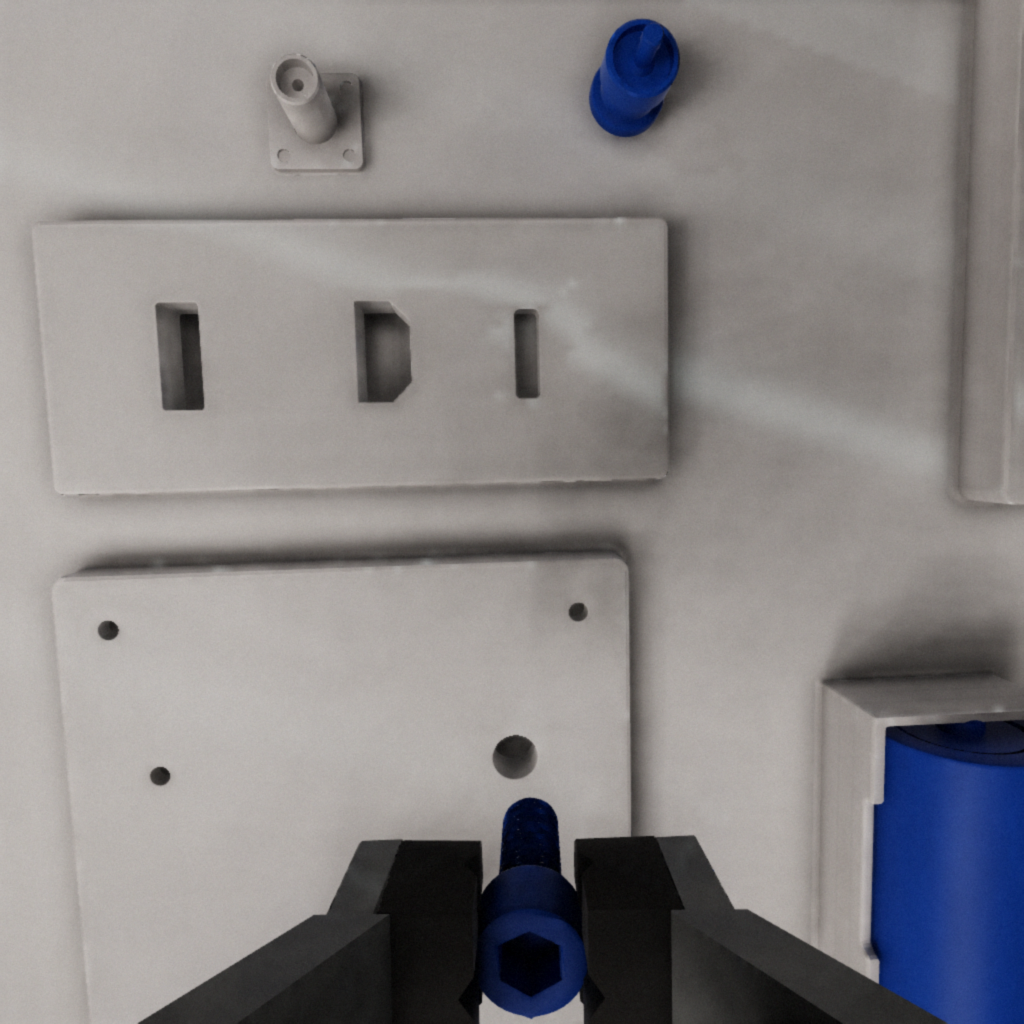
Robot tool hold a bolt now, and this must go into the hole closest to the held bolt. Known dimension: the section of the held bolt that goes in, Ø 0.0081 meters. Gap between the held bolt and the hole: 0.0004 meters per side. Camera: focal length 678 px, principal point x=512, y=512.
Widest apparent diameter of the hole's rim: 44 px
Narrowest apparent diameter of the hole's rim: 42 px
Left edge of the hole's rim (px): x=493, y=761
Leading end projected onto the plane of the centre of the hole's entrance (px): x=515, y=726
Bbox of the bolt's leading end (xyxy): [503, 795, 557, 847]
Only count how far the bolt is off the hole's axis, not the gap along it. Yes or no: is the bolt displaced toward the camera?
Yes
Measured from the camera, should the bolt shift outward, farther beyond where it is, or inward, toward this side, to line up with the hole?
Outward
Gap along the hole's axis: 34.9 mm
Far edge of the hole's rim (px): x=518, y=778
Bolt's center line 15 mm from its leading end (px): x=530, y=885
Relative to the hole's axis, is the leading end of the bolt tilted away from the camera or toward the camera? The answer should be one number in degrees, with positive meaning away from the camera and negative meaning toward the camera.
1
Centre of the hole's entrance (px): x=515, y=757
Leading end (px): x=530, y=821
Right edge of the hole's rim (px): x=537, y=753
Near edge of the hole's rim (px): x=512, y=736
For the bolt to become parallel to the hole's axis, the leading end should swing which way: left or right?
Left
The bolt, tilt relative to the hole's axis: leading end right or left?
Right
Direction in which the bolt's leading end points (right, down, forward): [0.03, -0.09, 1.00]
